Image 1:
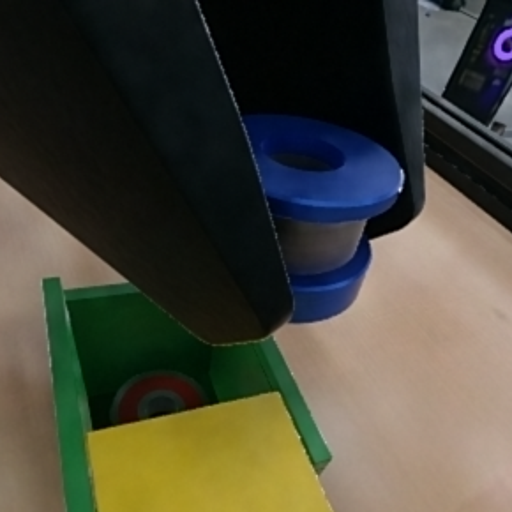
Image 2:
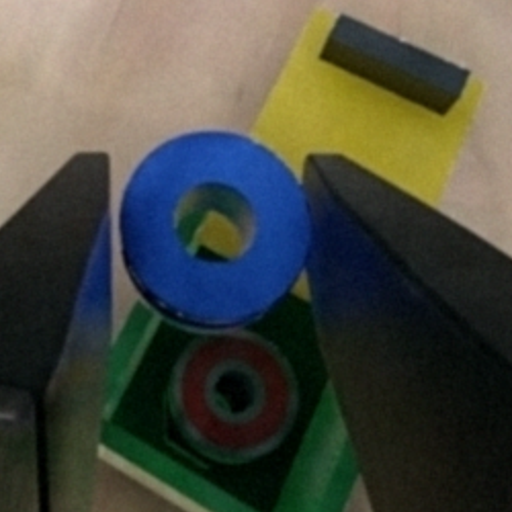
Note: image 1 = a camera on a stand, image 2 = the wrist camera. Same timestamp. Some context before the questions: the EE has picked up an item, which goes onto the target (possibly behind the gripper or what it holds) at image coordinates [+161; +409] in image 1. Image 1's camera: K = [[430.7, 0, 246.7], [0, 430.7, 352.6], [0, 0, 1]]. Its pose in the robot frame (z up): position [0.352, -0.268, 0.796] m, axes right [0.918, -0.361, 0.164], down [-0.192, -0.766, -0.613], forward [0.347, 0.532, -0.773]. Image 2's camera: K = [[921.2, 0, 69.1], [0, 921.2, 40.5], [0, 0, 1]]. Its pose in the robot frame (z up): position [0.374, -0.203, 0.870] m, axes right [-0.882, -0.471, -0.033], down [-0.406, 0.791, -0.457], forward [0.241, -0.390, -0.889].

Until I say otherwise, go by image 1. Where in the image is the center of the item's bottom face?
(278, 268)
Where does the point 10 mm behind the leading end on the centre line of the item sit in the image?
(295, 190)
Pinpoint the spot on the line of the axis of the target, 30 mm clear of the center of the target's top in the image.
(164, 296)
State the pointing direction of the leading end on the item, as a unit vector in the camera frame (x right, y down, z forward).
[-0.12, 0.68, 0.73]
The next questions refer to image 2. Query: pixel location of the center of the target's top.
(234, 391)
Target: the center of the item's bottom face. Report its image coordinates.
(205, 245)
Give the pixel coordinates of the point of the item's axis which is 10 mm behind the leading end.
(211, 229)
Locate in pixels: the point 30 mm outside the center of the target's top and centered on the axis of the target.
(266, 361)
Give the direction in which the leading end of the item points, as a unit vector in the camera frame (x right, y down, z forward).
[0.06, 0.38, 0.92]
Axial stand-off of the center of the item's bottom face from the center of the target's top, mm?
39.1 mm
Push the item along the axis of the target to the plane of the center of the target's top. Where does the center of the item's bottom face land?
(180, 310)
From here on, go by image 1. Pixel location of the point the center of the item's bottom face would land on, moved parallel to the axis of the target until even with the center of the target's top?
(233, 424)
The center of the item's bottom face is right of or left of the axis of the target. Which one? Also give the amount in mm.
right, 13.9 mm
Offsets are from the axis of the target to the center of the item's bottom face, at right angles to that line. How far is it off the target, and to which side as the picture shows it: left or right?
13.9 mm to the right
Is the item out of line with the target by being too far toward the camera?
Yes
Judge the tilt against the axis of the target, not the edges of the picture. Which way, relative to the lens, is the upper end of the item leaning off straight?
Away from the lens
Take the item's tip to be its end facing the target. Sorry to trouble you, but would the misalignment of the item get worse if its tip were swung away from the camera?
No
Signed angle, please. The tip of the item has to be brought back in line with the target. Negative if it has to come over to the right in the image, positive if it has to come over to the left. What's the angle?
3°
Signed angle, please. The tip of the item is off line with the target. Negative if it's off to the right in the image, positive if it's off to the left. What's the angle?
-3°
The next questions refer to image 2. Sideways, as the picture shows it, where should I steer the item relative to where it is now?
Further right
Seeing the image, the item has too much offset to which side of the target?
The left
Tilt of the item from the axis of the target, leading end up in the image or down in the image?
up
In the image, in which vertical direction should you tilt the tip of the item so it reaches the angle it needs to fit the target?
Down
